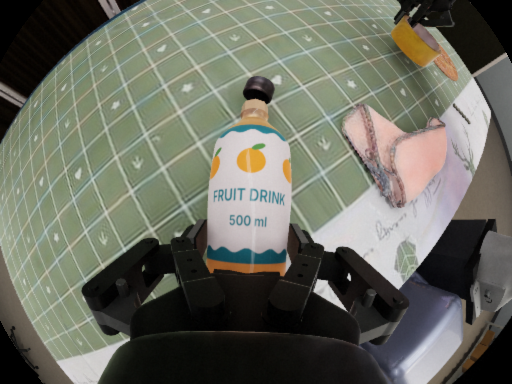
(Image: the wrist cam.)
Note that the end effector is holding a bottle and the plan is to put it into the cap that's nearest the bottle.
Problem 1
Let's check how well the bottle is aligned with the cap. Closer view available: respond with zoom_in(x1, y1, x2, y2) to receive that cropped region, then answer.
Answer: zoom_in(170, 60, 300, 190)
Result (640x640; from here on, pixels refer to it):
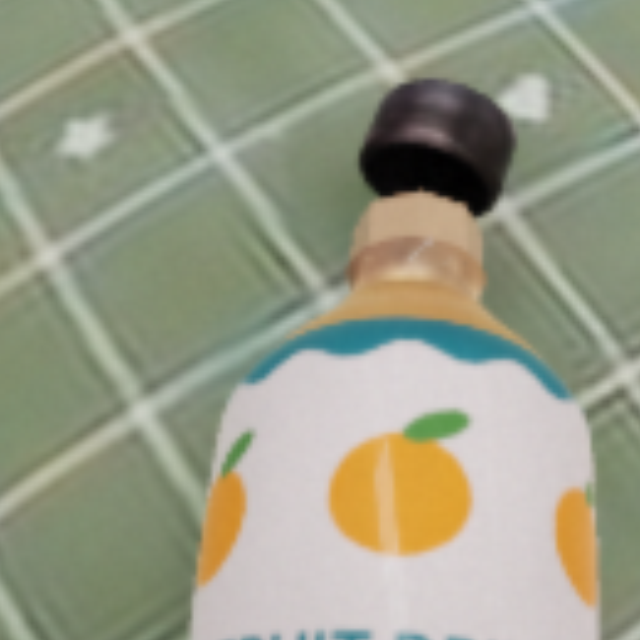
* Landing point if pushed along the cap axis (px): (437, 179)
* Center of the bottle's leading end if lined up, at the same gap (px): (408, 236)
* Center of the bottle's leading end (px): (418, 232)
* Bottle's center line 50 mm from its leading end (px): (403, 460)
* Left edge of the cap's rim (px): (365, 163)
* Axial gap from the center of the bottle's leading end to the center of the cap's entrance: 13 mm

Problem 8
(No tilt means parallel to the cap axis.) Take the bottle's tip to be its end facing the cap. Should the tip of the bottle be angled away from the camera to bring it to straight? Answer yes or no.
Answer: no

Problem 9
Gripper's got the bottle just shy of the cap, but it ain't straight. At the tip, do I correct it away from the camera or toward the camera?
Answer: Toward
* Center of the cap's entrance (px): (427, 184)

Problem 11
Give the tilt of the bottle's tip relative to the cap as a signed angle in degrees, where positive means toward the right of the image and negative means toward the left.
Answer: -12°

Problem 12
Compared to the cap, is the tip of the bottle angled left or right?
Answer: Left.
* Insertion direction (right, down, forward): [0.28, -0.95, 0.11]
